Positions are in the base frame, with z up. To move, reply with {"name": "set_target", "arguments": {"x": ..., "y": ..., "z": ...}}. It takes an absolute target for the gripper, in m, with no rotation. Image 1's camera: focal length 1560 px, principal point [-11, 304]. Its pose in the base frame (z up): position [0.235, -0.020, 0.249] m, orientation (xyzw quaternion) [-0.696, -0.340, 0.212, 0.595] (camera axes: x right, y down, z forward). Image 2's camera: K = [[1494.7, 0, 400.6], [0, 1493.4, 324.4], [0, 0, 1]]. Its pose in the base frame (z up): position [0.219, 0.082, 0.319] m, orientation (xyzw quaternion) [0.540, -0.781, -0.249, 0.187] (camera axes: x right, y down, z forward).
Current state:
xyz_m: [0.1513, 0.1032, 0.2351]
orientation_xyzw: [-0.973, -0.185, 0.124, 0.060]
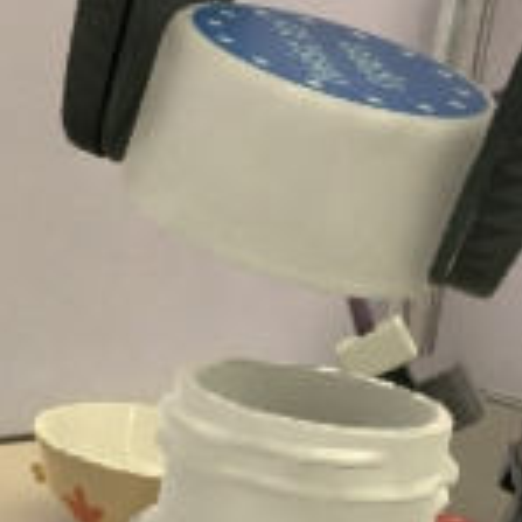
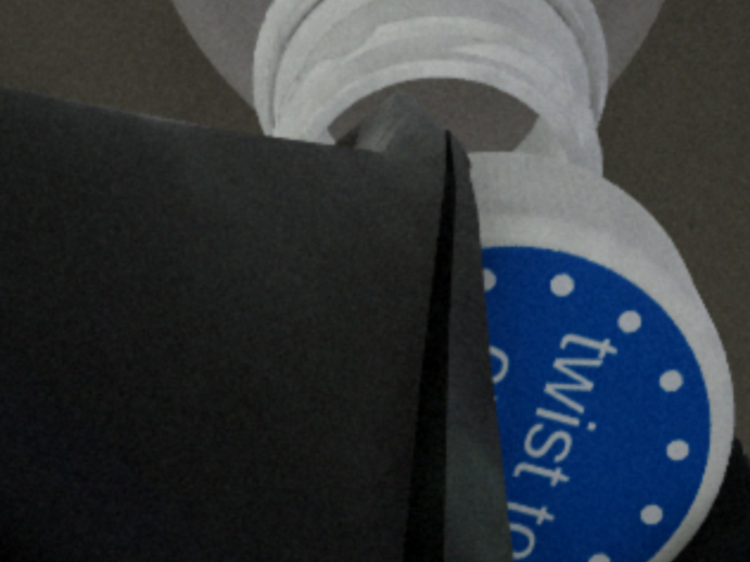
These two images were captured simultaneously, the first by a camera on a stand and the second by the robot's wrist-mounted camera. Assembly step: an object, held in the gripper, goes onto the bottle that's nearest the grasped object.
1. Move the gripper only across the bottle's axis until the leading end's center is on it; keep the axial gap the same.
{"name": "set_target", "arguments": {"x": 0.1561, "y": 0.1054, "z": 0.2351}}
